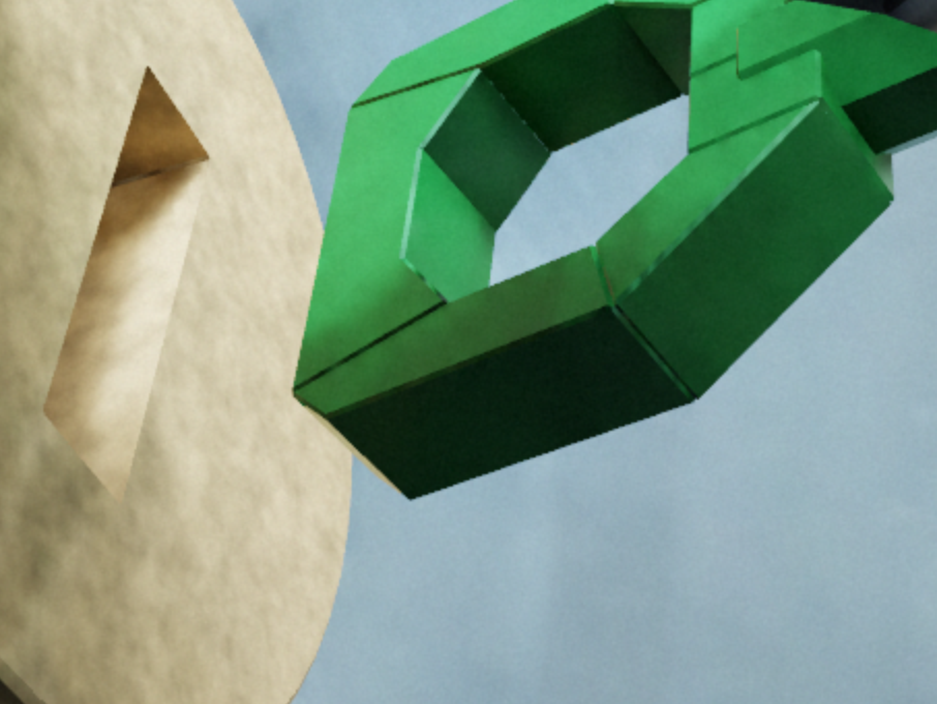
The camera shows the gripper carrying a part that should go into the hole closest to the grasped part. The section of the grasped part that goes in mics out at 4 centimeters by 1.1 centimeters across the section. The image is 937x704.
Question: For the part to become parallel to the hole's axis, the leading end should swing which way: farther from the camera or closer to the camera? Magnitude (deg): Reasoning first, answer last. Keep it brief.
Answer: If it were straight, the part would be seen about 67° from end-on
It's seen about 60° from end-on
Its tail end leans 67 - 60 = 7° closer to the camera, so its leading end points farther from the camera
=> 7° closer
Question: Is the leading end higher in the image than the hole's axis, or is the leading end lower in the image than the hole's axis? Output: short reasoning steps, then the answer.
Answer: Leading end at (360, 283), hole at (134, 271)
Gap along the axis ≈ 19.1 mm
Pushed straight in, it lands at (159, 333)
Its miss has a component of 65.7 px down in the image
Scale that way ≈ 11.87 px/mm
Offset = 65.7 / 11.87 = 5.5 mm
=> lower
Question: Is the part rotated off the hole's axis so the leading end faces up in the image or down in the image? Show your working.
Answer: Leading end at (360, 283)
30 mm back along its center line: (689, 143)
If it were straight, that would be at (721, 194)
The difference has a component of 57.1 px up in the image
At about 13.61 px/mm, that's 57.1 / 13.61 = 4.2 mm
Its tail end leans asin(4.2 / 30) = 8° that way, so its leading end points down in the image
=> down
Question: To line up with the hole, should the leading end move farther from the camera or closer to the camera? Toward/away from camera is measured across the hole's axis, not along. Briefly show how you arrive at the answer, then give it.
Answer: Leading end at (360, 283), hole at (134, 271)
Gap along the axis ≈ 19.1 mm
Pushed straight in, it lands at (159, 333)
Its miss has a component of 8.0 px farther from the camera
Scale that way ≈ 5.74 px/mm
Offset = 8.0 / 5.74 = 1.4 mm
=> closer
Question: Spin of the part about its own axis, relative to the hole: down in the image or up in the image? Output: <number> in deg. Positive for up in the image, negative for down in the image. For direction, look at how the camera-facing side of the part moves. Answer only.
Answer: 0
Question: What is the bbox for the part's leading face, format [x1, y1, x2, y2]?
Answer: [285, 96, 423, 491]
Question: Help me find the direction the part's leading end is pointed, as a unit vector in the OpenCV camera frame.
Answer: [-0.78, 0.33, 0.54]
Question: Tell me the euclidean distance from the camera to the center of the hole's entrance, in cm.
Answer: 17.0 cm
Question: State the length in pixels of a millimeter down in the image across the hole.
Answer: 11.9
